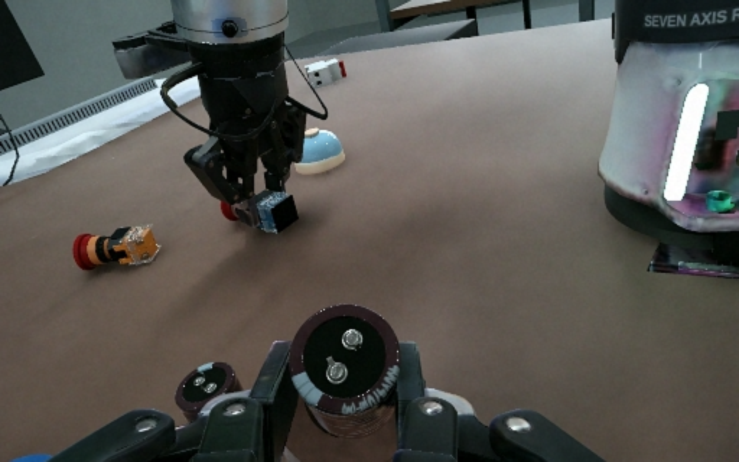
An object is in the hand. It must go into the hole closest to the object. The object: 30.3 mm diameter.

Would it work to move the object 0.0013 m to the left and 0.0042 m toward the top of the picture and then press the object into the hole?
Not yet. Tilt the object's rear end 8 degrees to the right, pivoting on its leading end. Then make that move, and guide it straight in.
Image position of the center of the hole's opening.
[346, 393]
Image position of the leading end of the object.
[353, 392]
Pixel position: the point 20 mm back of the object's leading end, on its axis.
[350, 378]
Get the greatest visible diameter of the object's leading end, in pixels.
90
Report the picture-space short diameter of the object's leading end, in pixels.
87
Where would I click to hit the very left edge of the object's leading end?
[310, 393]
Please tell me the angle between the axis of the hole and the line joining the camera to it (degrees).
14
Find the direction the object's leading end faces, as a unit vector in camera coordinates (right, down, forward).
[0.03, 0.50, 0.86]
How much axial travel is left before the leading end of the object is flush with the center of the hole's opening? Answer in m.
Can't tell exactly when looking along the axis: probably 0.0060 to 0.0270 m. A side view would settle it.
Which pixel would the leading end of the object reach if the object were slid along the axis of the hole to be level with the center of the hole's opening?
[349, 404]
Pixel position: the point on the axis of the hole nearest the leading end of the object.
[350, 380]
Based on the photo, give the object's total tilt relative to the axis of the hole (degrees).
9
